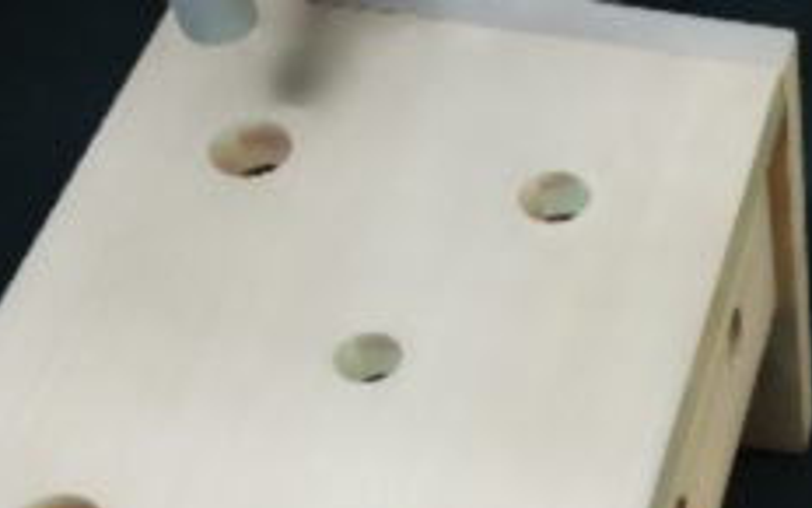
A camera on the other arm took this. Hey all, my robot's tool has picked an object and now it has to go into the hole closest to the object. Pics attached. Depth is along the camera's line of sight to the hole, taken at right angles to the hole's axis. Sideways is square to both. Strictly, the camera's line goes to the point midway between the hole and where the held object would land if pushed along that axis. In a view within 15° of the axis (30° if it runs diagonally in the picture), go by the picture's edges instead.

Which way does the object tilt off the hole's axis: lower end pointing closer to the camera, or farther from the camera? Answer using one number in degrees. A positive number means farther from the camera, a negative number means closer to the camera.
-4
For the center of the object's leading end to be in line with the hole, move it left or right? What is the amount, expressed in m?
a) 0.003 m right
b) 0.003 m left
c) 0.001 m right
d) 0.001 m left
b
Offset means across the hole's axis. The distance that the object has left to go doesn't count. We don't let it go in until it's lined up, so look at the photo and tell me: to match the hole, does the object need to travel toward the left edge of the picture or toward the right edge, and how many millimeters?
Toward the left edge, 3 mm
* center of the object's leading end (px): (221, 21)
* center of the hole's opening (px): (250, 148)
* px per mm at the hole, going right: 5.4
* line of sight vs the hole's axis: 50°
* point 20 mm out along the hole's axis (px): (218, 65)
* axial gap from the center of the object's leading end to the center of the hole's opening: 0.027 m
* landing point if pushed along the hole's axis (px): (263, 136)
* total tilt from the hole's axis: 4°
